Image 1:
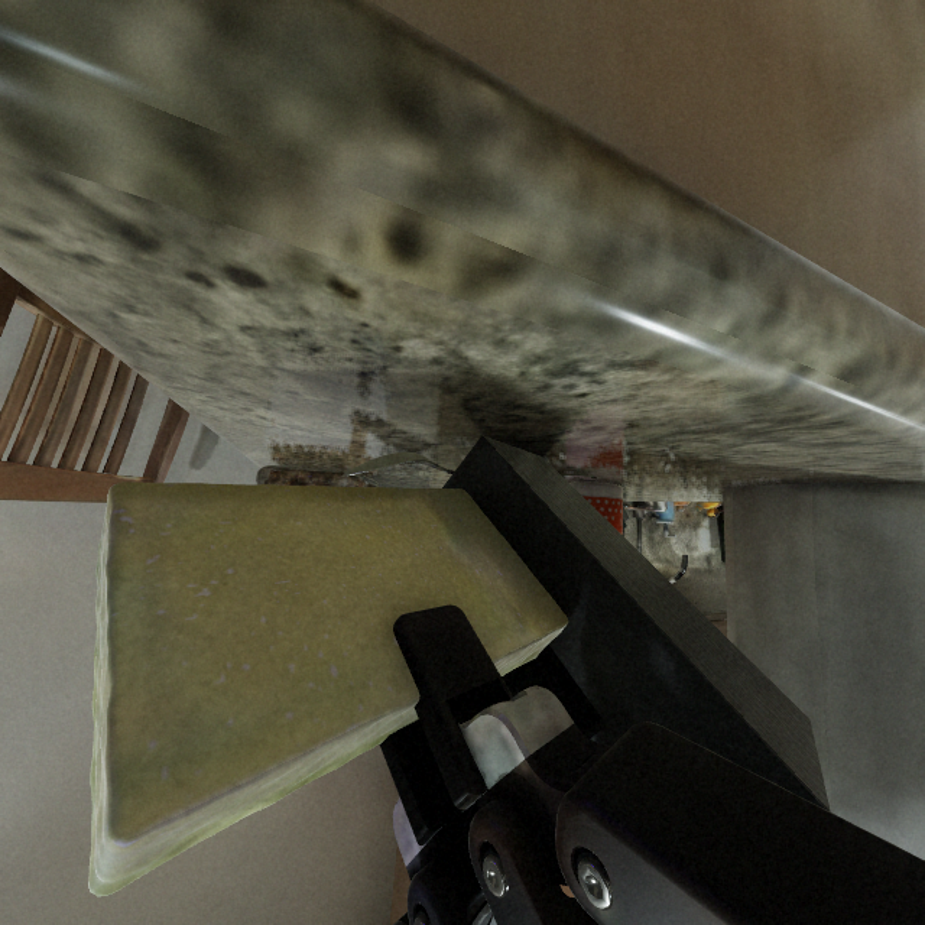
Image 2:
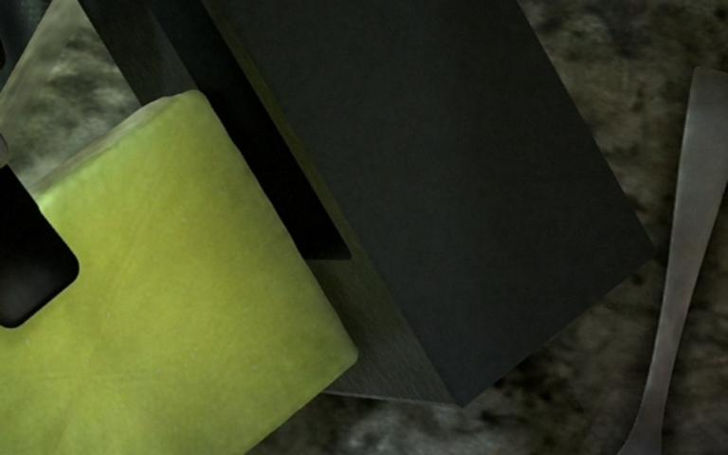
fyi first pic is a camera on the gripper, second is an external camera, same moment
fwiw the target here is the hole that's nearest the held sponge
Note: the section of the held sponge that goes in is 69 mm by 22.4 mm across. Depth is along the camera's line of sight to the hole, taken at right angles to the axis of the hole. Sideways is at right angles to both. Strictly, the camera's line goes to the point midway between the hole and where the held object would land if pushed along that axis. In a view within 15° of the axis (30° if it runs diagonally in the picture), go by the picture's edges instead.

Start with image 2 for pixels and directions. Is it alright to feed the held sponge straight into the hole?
No. Swing the held sponge's rear end 6.1° further from the camera, pivoting on its leading end. Move the held sponge 21.5 mm toward the top of the picture and 21.7 mm nearer to the camera. Then guide it straight in.
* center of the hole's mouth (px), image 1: [513, 645]
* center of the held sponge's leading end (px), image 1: [497, 564]
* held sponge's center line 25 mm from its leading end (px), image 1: [454, 573]
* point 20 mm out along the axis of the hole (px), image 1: [482, 658]
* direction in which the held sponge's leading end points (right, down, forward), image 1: [0.69, 0.07, 0.72]
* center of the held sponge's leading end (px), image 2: [261, 224]
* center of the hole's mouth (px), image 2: [240, 114]
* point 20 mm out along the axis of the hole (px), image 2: [165, 166]
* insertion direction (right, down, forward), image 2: [0.74, -0.55, 0.38]
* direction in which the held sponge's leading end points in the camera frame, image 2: [0.69, -0.54, 0.48]
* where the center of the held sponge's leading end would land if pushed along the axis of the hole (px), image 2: [269, 219]
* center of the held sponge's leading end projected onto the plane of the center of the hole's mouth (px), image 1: [500, 563]
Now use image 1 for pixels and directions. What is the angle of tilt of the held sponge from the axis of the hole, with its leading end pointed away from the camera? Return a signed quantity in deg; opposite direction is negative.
-5.5
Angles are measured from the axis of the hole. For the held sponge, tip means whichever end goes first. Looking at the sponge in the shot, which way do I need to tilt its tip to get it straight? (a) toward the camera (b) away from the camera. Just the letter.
b
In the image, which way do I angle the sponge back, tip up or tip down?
Tip down
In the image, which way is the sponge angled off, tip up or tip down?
Tip up
